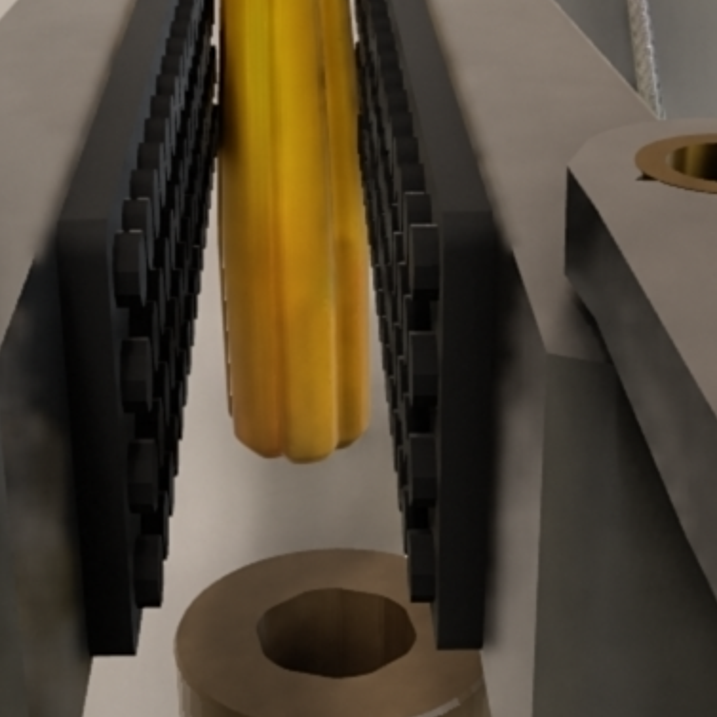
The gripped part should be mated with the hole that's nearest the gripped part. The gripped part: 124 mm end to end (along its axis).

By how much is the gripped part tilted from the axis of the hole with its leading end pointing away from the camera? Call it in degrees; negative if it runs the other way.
10
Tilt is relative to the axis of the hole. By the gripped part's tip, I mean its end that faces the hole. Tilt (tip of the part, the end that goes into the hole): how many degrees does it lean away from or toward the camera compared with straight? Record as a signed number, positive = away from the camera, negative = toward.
10°
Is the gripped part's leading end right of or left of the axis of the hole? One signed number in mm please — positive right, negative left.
-2.8
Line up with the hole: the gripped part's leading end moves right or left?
right
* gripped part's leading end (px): (299, 433)
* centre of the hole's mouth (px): (335, 631)
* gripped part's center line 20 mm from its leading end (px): (292, 239)
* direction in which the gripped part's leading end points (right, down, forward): [0.03, 0.85, 0.53]
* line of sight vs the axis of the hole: 56°
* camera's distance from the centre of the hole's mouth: 16.3 cm
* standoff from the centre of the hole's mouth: 21.1 mm
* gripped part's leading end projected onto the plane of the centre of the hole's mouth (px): (306, 633)
